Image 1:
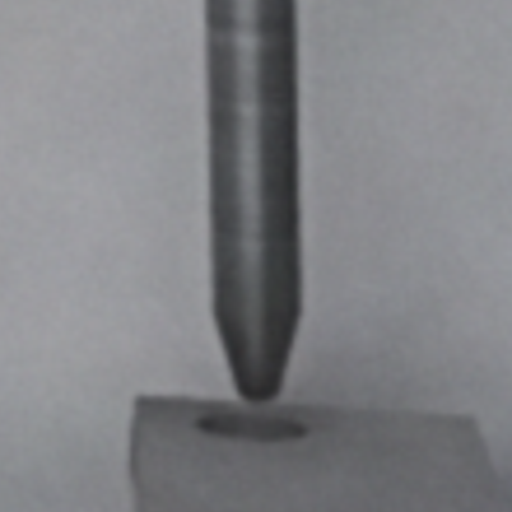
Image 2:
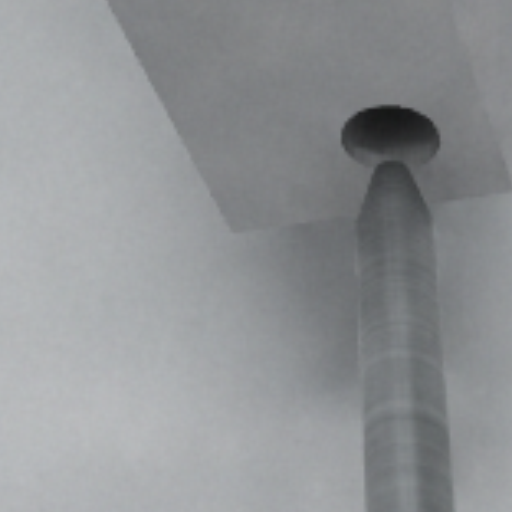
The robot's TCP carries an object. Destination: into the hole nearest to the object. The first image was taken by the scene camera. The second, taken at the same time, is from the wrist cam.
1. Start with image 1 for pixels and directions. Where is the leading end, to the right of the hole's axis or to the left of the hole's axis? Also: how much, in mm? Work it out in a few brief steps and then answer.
Leading end at (258, 397), hole at (253, 427)
Gap along the axis ≈ 1.7 mm
Pushed straight in, it lands at (257, 422)
Its miss has a component of 3.6 px to the right
Scale that way ≈ 14.86 px/mm
Offset = 3.6 / 14.86 = 0.2 mm
=> Right, 0.2 mm
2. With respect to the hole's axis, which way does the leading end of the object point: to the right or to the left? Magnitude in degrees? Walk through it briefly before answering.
Leading end at (258, 397)
20 mm back along its center line: (252, 105)
If it were straight, that would be at (280, 104)
The difference has a component of 28.3 px to the left
At about 15.03 px/mm, that's 28.3 / 15.03 = 1.9 mm
Its back end leans asin(1.9 / 20) = 5° that way, so its leading end points to the right
=> Right, 5°
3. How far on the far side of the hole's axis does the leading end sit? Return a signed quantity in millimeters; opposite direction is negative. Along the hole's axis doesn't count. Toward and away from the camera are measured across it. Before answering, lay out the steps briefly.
Image 1: leading end at (258, 397), hole at (253, 427)
Image 2: leading end at (391, 170), hole at (390, 139)
Let g be the gap along the axis, d the offset away from image 1's camera, and s the offset to the right in image 1
s ≈ 0.2 mm
In image 1 it looks 2.0 mm out along the axis: 0.98 g + 0.22 d = 2.0
In image 2 it looks 2.3 mm out along the axis: 0.75 g + 0.64 d + 0.18 s = 2.3
Solving: g = 1.7 mm, d = 1.6 mm
=> 1.6
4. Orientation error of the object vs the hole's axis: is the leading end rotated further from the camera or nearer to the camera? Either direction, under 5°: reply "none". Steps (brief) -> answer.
If it were straight, the object would be seen about 78° from end-on
It's seen about 76° from end-on
Its back end leans 78 - 76 = 2° nearer to the camera, so its leading end points further from the camera
=> none
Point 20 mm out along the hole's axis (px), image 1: (275, 133)
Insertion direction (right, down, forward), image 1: [-0.08, 0.99, 0.14]
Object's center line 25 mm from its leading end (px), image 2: (406, 432)
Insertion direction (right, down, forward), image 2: [0.04, -0.82, 0.57]
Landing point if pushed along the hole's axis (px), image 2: (392, 153)
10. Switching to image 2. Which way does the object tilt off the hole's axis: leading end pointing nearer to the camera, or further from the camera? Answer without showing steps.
Further
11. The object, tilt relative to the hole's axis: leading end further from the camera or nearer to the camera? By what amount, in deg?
Further, 4°
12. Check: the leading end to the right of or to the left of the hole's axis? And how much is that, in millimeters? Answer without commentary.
Right, 0.2 mm
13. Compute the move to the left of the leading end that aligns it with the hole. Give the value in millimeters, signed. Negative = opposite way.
0.2
